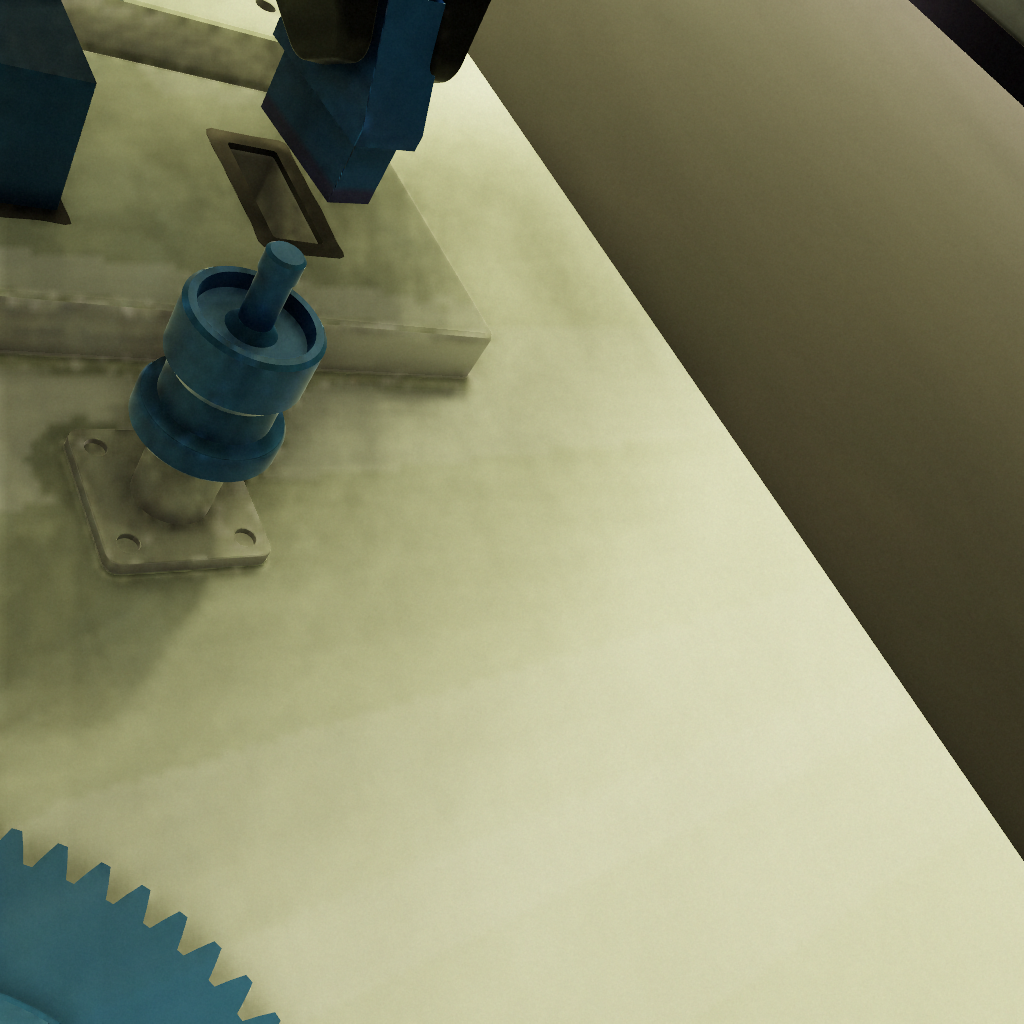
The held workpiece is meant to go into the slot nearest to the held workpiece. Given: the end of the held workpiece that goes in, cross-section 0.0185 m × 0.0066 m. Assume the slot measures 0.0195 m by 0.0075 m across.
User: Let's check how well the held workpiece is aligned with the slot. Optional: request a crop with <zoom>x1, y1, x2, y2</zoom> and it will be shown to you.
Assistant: <zoom>180, 0, 540, 360</zoom>
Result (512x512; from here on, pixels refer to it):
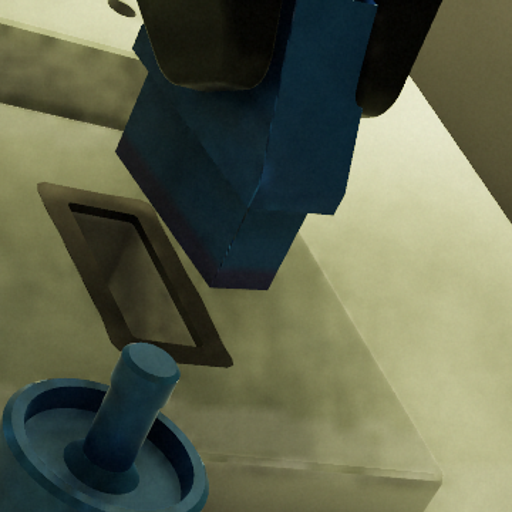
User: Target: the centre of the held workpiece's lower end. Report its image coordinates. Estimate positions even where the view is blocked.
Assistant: (190, 220)
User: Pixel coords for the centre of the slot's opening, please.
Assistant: (134, 273)
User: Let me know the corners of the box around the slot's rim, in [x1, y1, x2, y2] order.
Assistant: [65, 201, 206, 348]
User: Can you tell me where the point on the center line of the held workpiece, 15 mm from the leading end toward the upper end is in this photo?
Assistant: (257, 77)
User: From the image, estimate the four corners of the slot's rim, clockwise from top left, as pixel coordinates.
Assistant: (65, 201), (136, 215), (206, 348), (132, 338)
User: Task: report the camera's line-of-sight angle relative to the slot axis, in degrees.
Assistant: 60°
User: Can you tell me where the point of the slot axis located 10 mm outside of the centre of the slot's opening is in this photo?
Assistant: (175, 184)
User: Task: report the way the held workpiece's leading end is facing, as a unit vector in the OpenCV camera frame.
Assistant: [-0.49, 0.62, 0.62]
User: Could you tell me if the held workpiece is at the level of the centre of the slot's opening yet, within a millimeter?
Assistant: no
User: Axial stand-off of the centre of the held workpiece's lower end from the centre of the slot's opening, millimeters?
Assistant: 7.2 mm
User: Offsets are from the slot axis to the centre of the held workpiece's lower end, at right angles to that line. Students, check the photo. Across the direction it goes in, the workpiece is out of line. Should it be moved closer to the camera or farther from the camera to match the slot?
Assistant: Closer
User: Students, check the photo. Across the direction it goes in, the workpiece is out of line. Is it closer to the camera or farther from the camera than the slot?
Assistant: Farther
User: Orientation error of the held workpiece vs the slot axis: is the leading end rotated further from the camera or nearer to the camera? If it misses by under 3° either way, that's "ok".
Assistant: ok
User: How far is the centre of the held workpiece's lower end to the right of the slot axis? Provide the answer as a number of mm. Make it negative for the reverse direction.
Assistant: 2.5
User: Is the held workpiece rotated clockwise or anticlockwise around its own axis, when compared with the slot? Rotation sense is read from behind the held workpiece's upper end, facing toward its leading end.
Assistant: anticlockwise
